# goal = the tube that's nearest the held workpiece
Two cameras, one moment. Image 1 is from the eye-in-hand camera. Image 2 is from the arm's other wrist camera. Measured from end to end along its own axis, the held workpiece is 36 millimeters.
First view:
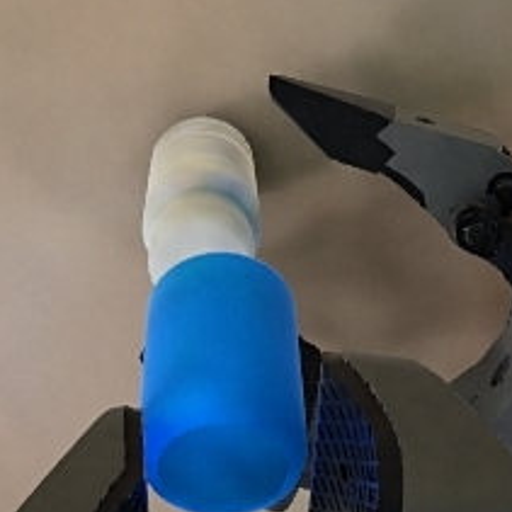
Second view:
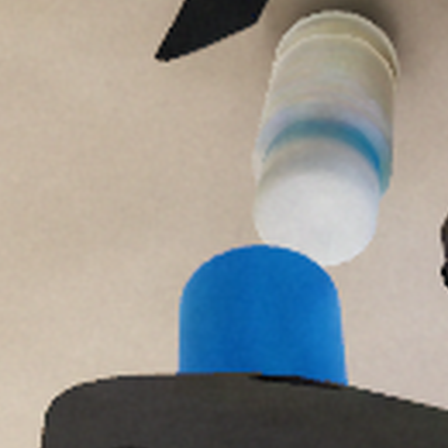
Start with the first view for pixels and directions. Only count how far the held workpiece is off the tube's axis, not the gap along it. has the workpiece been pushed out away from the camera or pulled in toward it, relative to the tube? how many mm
pulled in toward the camera, 6.5 mm
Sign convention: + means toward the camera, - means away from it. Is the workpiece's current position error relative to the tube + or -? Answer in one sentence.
The error is +.
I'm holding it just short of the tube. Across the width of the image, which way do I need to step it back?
To the left.
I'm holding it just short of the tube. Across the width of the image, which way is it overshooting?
To the right.
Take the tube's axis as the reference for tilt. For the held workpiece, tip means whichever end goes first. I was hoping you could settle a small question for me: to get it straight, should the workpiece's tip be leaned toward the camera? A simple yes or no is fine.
No
